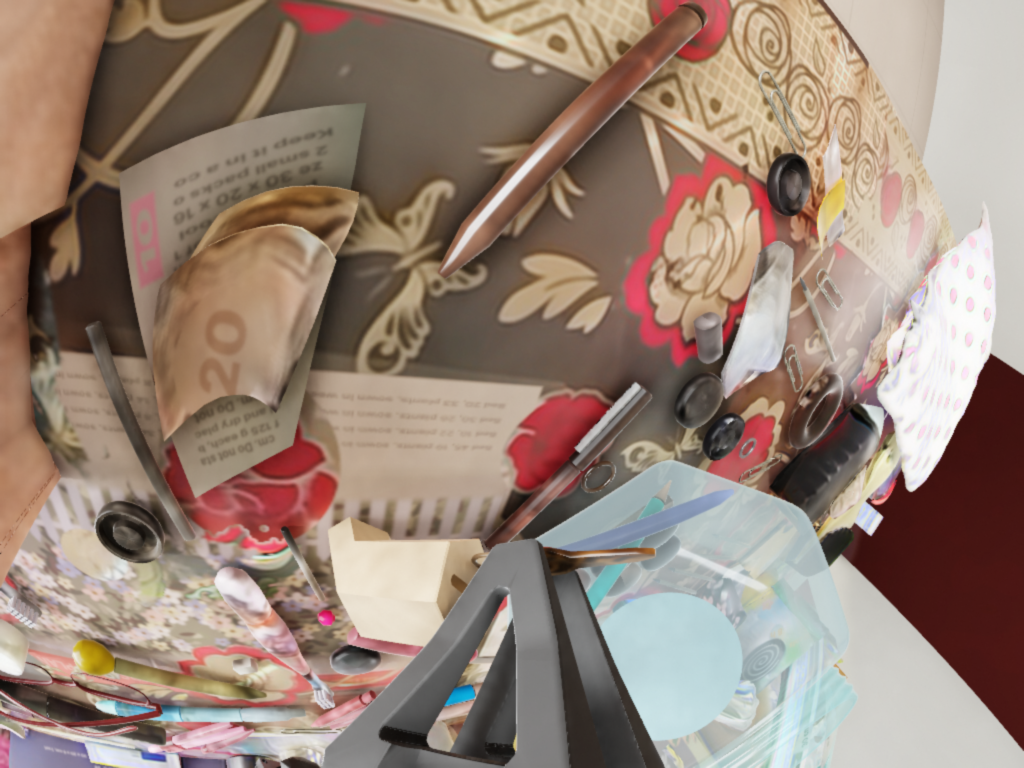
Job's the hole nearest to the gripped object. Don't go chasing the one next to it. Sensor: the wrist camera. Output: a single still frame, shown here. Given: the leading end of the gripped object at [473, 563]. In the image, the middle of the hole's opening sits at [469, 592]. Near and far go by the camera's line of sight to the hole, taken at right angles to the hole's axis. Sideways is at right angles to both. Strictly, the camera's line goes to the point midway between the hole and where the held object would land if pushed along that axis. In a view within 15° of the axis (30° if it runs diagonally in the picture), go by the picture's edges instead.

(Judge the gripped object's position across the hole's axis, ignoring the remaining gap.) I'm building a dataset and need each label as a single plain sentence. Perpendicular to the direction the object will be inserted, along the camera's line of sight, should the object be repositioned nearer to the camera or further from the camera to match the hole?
It should be repositioned nearer to the camera.
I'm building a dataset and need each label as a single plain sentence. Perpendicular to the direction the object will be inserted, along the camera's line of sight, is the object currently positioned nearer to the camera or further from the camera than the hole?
It is positioned further from the camera.
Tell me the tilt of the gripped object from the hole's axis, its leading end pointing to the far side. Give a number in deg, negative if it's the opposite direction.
0
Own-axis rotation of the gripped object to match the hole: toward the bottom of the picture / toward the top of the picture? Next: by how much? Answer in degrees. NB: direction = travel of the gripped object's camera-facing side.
up, 2°
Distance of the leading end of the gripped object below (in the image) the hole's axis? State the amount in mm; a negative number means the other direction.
-9
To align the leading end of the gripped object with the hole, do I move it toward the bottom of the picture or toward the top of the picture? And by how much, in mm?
down, 9 mm
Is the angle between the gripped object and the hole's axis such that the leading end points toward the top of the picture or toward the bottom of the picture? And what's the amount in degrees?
0°
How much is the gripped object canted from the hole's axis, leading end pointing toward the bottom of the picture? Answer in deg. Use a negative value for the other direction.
0
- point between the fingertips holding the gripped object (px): [537, 558]
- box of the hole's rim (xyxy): [450, 575, 485, 607]
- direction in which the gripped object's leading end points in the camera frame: [-0.92, 0.18, 0.35]
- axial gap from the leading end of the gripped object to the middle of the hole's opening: 0 mm
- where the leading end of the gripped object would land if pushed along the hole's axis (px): [473, 563]
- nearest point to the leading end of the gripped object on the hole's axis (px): [469, 592]
